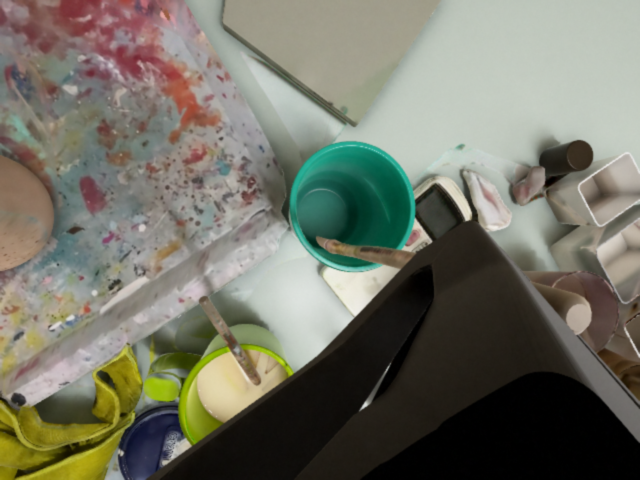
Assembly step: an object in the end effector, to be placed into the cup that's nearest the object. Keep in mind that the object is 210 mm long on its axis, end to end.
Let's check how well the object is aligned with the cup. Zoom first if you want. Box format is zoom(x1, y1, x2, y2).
zoom(180, 110, 490, 420)
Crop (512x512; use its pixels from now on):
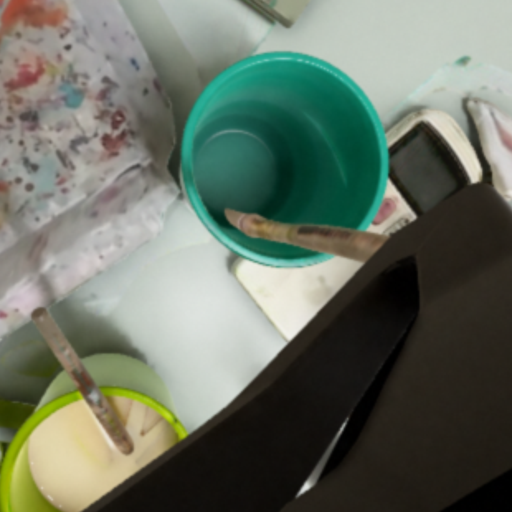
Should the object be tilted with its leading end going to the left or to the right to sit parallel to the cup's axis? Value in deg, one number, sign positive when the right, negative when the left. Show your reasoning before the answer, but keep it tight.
Leading end at (228, 214)
50 mm back along its center line: (251, 221)
If it were straight, that would be at (252, 218)
The difference has a component of 0.4 px to the left
At about 3.22 px/mm, that's 0.4 / 3.22 = 0.1 mm
Its back end leans asin(0.1 / 50) = 0° that way
Answer: 0
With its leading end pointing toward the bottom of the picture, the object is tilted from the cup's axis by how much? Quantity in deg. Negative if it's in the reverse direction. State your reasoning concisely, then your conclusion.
Leading end at (228, 214)
50 mm back along its center line: (251, 221)
If it were straight, that would be at (252, 218)
The difference has a component of 2.8 px toward the bottom of the picture
At about 3.27 px/mm, that's 2.8 / 3.27 = 0.9 mm
Its back end leans asin(0.9 / 50) = 1° that way, so its leading end points toward the top of the picture
Answer: -1
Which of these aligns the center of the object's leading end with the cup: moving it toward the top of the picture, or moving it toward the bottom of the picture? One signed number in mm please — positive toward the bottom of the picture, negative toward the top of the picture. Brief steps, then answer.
Leading end at (228, 214), cup at (287, 160)
Gap along the axis ≈ 13.3 mm
Pushed straight in, it lands at (223, 214)
Its miss has a component of 53.6 px toward the bottom of the picture
Scale that way ≈ 2.49 px/mm
Offset = 53.6 / 2.49 = 21.5 mm
Answer: -21.5
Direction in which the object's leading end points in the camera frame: [-0.15, -0.04, 0.99]
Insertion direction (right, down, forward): [-0.15, -0.02, 0.99]
